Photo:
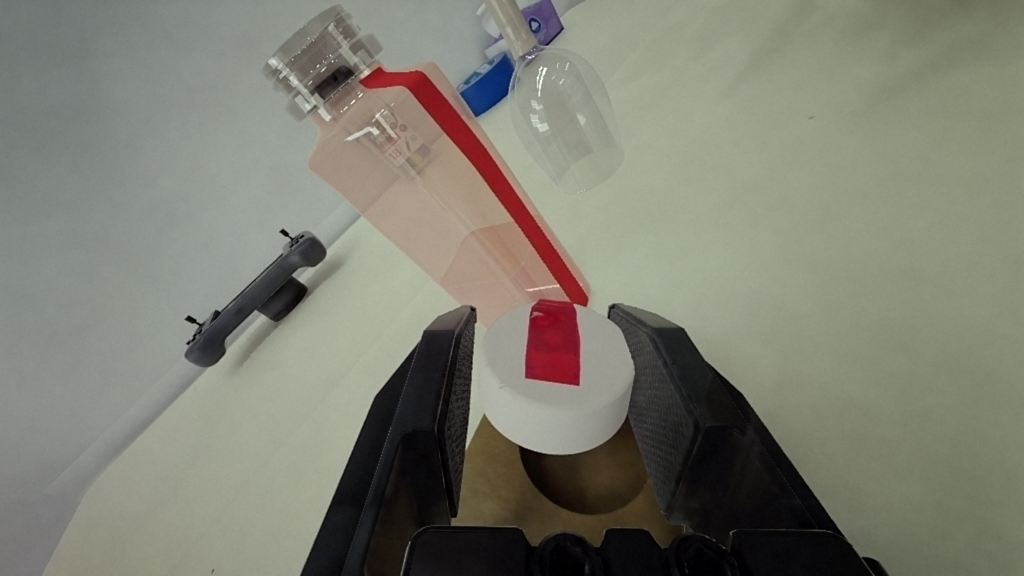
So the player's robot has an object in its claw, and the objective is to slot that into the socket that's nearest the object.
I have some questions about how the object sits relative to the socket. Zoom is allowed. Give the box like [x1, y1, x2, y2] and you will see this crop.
[370, 240, 690, 560]
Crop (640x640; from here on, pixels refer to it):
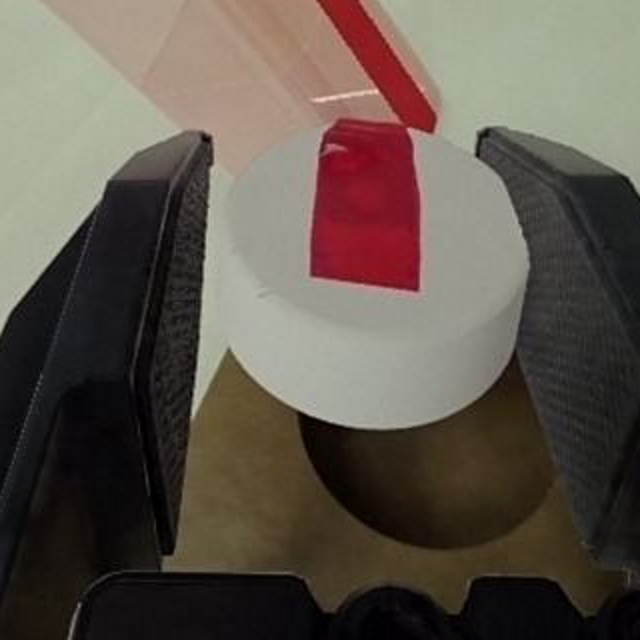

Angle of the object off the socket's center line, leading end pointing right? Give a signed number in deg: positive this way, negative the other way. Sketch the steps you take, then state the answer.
Leading end at [365, 288]
10 mm back along its center line: [371, 236]
If it were straight, that would be at [364, 248]
The difference has a component of 5.9 px right
At about 7.99 px/mm, that's 5.9 / 7.99 = 0.7 mm
Its rear end leans asin(0.7 / 10) = 4° that way, so its leading end points left
=> -4

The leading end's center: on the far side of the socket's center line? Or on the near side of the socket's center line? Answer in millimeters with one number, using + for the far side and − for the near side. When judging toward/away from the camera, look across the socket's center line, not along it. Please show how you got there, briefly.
Leading end at [365, 288], socket at [428, 397]
Gap along the axis ≈ 26.9 mm
Pushed straight in, it lands at [367, 371]
Its miss has a component of 18.6 px to the far side
Scale that way ≈ 6.23 px/mm
Offset = 18.6 / 6.23 = 3.0 mm
=> 3.0

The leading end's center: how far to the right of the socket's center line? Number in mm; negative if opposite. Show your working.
Leading end at [365, 288], socket at [428, 397]
Gap along the axis ≈ 26.9 mm
Pushed straight in, it lands at [367, 371]
Its miss has a component of 62.6 px left
Scale that way ≈ 6.4 px/mm
Offset = 62.6 / 6.4 = 9.8 mm
=> -9.8

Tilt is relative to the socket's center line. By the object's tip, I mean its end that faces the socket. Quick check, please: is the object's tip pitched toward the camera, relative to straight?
Yes

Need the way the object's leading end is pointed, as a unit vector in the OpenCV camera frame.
[-0.01, 0.81, 0.58]

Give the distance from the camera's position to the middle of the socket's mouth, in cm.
12.6 cm

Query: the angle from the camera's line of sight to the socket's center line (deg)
22°

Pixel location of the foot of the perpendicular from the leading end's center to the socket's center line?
[439, 316]
